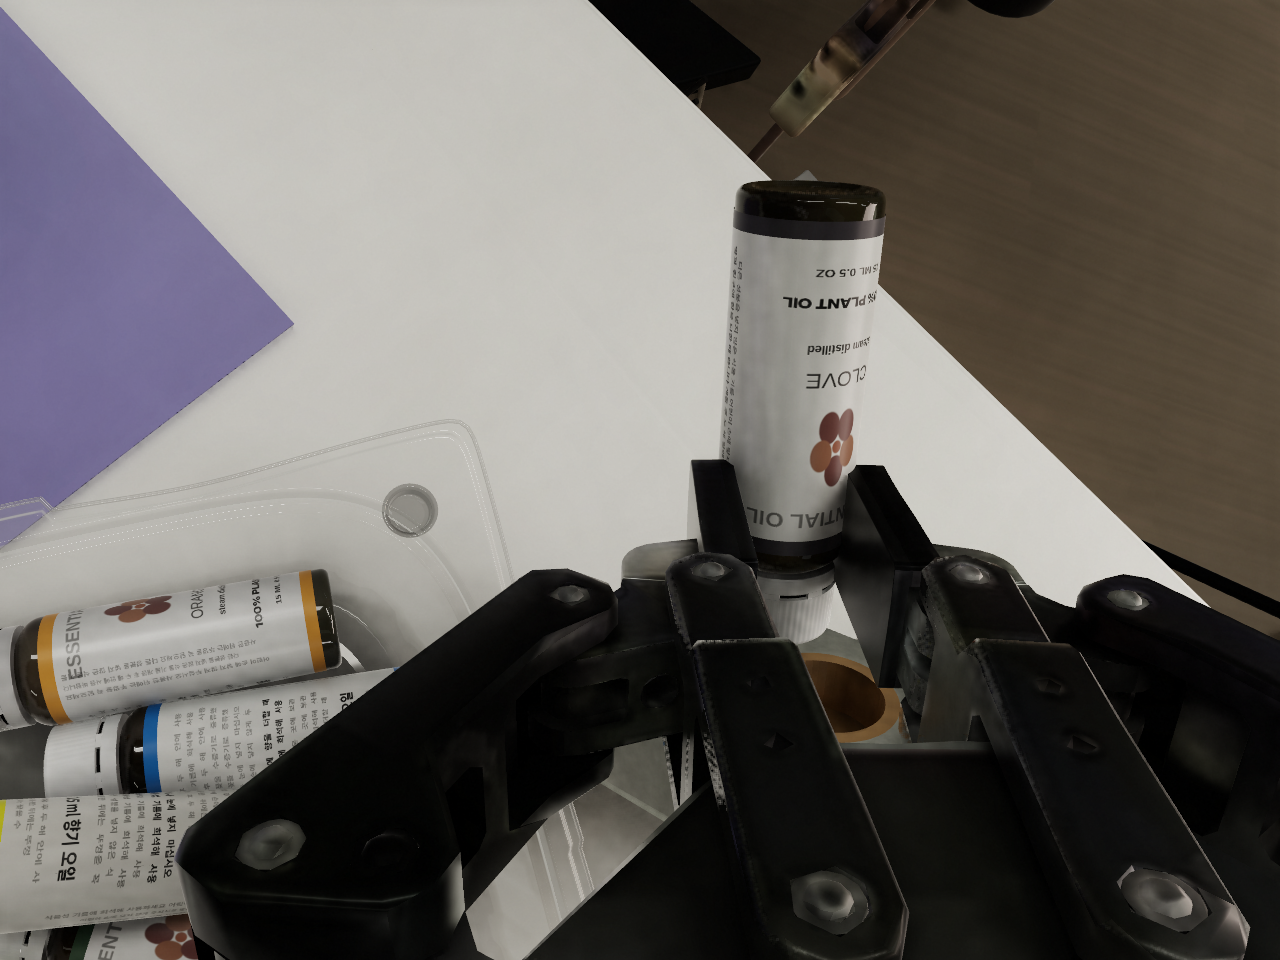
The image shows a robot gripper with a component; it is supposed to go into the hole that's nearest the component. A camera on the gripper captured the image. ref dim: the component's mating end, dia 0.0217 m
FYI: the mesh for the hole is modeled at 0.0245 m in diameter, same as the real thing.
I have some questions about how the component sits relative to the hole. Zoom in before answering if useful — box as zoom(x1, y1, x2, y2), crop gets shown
zoom(290, 90, 1020, 820)
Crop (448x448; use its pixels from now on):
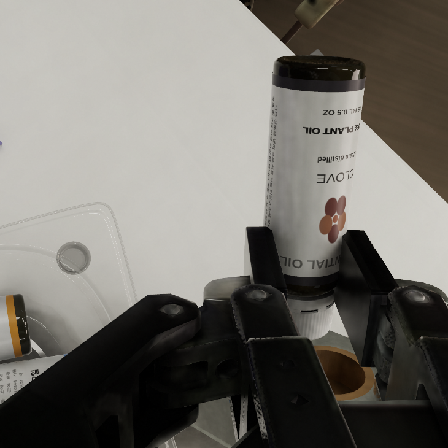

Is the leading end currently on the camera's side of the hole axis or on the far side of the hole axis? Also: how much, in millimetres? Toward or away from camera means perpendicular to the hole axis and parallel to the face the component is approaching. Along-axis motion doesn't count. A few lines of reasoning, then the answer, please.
Leading end at x=295, y=323, hole at x=328, y=371
Gap along the axis ≈ 22.5 mm
Pushed straight in, it lands at x=289, y=382
Its miss has a component of 18.0 px towards the camera
Scale that way ≈ 1.82 px/mm
Offset = 18.0 / 1.82 = 9.9 mm
So: camera's side, 9.9 mm

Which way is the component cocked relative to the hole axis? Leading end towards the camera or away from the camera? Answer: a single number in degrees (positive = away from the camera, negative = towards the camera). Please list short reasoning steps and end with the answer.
Leading end at x=295, y=323
50 mm back along its center line: x=309, y=166
If it were straight, that would be at x=313, y=166
The difference has a component of 0.3 px away from the camera
At about 1.03 px/mm, that's 0.3 / 1.03 = 0.3 mm
Its back end leans asin(0.3 / 50) = 0° that way
So: 0

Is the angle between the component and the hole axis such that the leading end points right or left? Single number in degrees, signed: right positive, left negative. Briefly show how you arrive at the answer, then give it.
Leading end at x=295, y=323
50 mm back along its center line: x=309, y=166
If it were straight, that would be at x=313, y=166
The difference has a component of 3.4 px left
At about 3.68 px/mm, that's 3.4 / 3.68 = 0.9 mm
Its back end leans asin(0.9 / 50) = 1° that way, so its leading end points right
So: +1

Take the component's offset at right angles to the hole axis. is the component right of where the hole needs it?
no

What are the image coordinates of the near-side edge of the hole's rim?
x=326, y=393

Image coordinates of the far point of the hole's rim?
x=329, y=350

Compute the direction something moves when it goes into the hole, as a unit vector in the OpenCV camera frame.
[-0.04, 0.92, 0.40]

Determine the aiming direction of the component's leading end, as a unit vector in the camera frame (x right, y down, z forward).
[-0.02, 0.92, 0.39]

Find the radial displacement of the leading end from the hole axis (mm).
15.5 mm

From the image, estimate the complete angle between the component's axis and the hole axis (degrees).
1 degree
